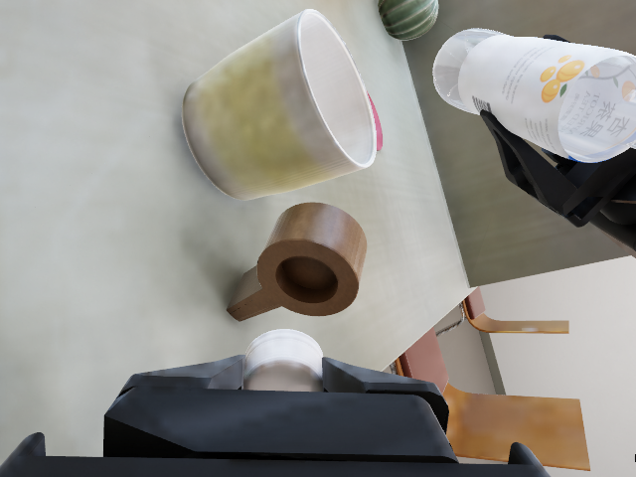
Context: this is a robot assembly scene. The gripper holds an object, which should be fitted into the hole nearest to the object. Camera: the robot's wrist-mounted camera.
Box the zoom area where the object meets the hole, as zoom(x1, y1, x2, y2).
zoom(140, 160, 410, 430)
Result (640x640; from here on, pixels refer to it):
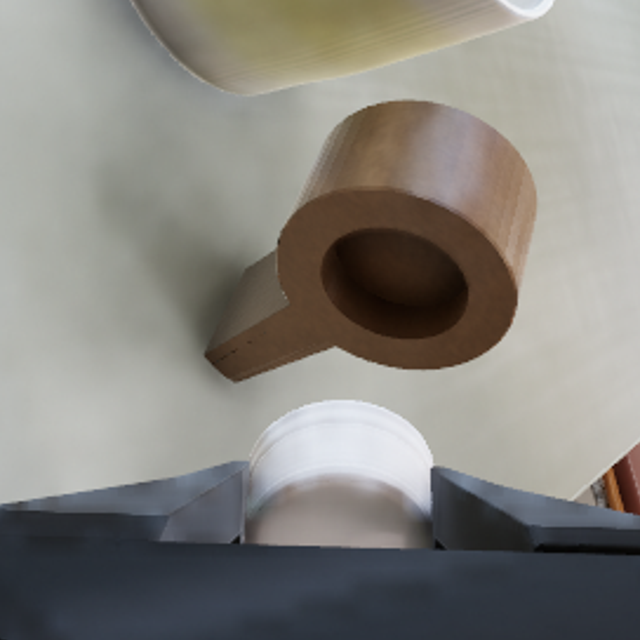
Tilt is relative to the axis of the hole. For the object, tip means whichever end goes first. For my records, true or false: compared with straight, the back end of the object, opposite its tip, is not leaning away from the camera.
True
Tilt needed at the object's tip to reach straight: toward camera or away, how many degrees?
Toward, 17°
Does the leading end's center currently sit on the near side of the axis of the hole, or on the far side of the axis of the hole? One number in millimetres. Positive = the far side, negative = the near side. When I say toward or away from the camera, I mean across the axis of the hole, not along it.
-10.1
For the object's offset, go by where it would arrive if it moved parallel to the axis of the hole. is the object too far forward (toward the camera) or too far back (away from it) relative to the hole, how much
too far forward, 10.1 mm
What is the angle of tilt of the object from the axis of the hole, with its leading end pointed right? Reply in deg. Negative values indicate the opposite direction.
-11
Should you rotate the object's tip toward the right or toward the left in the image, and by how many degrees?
Toward the right, 11°
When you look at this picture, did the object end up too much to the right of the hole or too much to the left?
right
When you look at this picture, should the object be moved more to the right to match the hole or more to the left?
left
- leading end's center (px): x=341, y=475
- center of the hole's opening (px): x=393, y=285
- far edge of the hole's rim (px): x=377, y=334
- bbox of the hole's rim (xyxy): [320, 227, 468, 339]
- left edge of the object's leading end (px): x=249, y=456
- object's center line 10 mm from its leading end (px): x=340, y=516
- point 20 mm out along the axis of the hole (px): x=370, y=354
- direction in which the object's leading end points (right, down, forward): [-0.05, -0.43, 0.90]
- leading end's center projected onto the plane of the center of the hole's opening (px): x=413, y=256
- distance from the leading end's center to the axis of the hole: 10.3 mm
